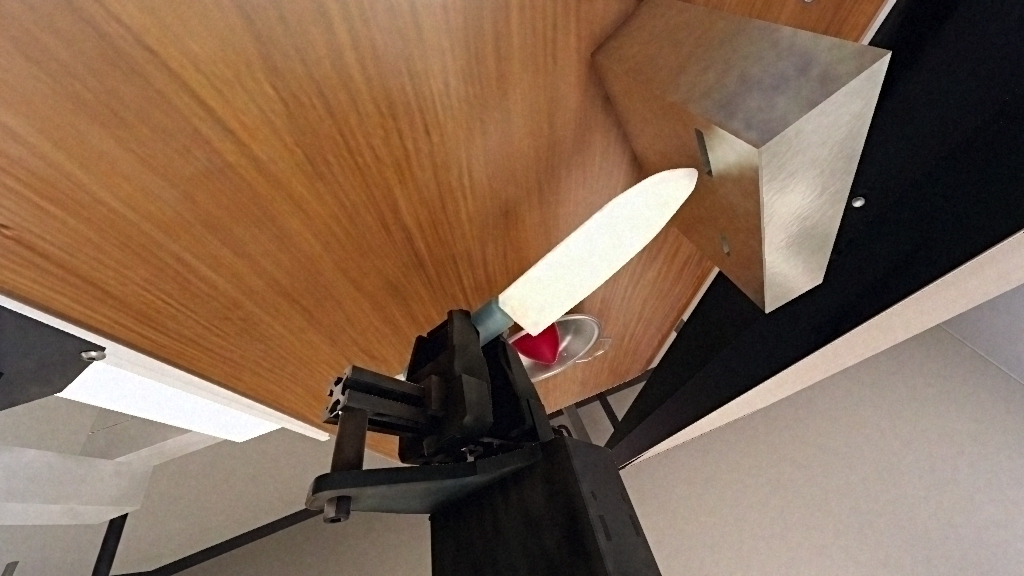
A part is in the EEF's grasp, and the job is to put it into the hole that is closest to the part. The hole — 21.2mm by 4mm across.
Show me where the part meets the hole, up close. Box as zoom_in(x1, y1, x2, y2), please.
zoom_in(540, 100, 750, 310)
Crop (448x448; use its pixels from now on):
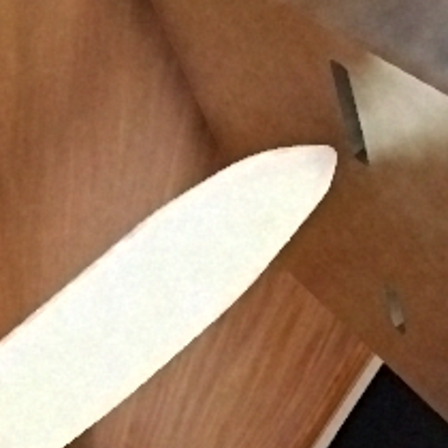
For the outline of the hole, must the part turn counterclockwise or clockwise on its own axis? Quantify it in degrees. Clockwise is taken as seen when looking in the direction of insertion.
clockwise, 21 degrees
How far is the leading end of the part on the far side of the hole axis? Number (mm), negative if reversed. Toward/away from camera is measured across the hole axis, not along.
8.2
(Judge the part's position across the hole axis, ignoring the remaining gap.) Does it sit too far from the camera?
Yes.
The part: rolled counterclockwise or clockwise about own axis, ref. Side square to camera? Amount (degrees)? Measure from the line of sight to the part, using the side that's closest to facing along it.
clockwise, 31 degrees
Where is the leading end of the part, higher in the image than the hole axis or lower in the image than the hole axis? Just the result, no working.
lower
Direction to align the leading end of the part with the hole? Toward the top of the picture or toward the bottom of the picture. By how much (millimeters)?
up, 2.7 mm
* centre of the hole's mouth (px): (350, 116)
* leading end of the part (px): (334, 151)
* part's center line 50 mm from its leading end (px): (74, 350)
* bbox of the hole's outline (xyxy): [330, 59, 368, 166]
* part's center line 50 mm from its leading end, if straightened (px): (74, 350)
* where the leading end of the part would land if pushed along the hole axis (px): (345, 143)
